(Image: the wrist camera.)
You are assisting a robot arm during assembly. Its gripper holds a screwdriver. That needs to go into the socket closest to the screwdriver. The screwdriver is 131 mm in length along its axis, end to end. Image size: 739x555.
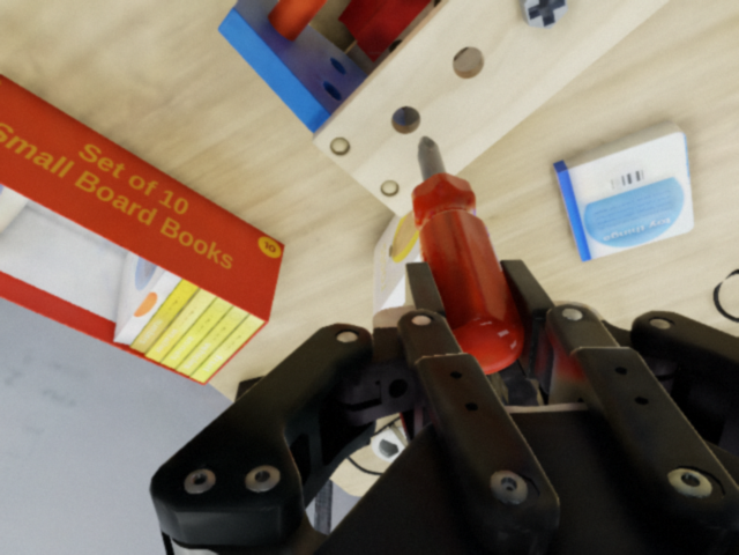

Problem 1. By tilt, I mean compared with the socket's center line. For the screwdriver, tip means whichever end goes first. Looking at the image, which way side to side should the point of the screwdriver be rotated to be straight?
Right
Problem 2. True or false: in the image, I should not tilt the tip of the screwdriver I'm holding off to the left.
True
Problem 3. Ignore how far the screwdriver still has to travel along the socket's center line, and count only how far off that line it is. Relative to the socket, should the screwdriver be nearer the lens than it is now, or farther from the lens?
Farther
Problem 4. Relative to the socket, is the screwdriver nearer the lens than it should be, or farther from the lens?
Nearer
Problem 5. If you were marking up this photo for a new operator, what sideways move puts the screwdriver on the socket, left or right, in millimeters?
Left, 7.8 mm
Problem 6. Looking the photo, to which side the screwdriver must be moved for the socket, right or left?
Left
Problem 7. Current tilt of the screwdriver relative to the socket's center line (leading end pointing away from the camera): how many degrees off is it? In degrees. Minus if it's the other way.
1
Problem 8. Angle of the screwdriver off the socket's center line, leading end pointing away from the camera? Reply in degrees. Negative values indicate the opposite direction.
1
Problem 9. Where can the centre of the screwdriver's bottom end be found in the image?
x=424, y=139
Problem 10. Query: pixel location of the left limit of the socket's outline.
x=391, y=122
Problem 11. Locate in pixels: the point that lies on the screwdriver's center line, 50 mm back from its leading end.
x=440, y=197
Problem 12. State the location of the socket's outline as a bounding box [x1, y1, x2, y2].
[391, 106, 420, 133]
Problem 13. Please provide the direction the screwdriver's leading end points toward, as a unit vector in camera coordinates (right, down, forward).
[-0.04, -0.65, 0.76]
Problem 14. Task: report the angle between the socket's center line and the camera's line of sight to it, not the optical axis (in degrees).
25 degrees
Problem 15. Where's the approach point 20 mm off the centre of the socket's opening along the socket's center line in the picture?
x=407, y=138
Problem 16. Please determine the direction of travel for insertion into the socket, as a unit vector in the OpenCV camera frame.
[0.01, -0.67, 0.75]
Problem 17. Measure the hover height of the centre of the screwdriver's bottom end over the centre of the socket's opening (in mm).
30.0 mm
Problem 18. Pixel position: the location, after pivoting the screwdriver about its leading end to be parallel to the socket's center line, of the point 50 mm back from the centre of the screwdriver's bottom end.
x=432, y=199
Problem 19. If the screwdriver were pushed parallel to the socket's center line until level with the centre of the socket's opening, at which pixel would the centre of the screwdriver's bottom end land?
x=420, y=111
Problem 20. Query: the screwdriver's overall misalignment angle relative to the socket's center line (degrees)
4 degrees
